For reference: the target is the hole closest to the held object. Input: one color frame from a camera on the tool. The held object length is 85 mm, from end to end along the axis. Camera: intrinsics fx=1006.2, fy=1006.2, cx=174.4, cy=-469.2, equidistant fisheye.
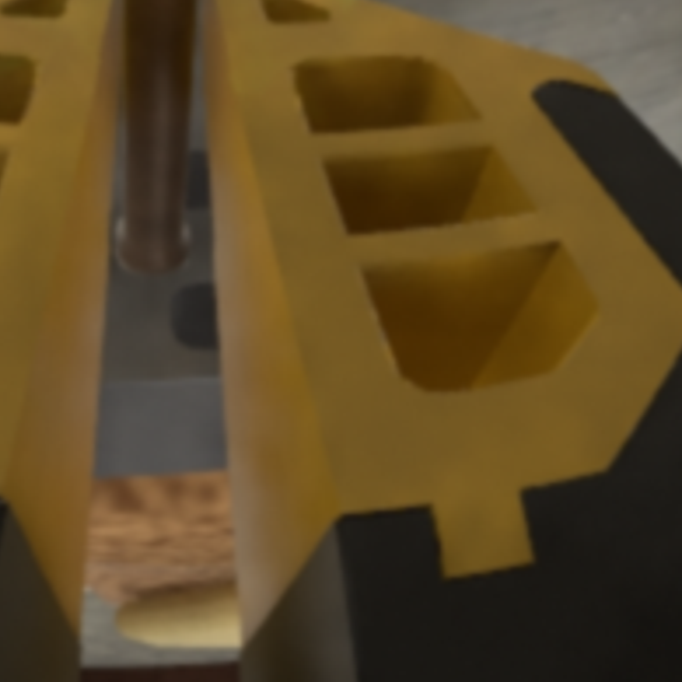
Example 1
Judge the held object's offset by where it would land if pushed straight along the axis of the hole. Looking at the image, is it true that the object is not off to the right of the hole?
Yes
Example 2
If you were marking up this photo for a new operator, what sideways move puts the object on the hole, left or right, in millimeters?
Right, 7 mm
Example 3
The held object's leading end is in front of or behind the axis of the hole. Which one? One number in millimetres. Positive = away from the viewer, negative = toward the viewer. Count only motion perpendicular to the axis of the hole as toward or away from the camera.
0
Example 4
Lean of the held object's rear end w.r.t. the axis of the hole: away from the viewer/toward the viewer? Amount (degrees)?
9° away
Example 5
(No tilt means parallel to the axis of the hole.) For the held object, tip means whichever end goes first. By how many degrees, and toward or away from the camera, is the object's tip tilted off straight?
9 degrees, toward the camera.
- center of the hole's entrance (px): (209, 315)
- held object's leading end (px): (152, 251)
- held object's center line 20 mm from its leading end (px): (155, 144)
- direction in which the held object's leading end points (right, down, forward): [-0.03, 0.97, 0.24]
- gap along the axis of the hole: 20 mm
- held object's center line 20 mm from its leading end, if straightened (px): (153, 167)
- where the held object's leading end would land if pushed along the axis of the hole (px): (152, 315)
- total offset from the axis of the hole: 7 mm
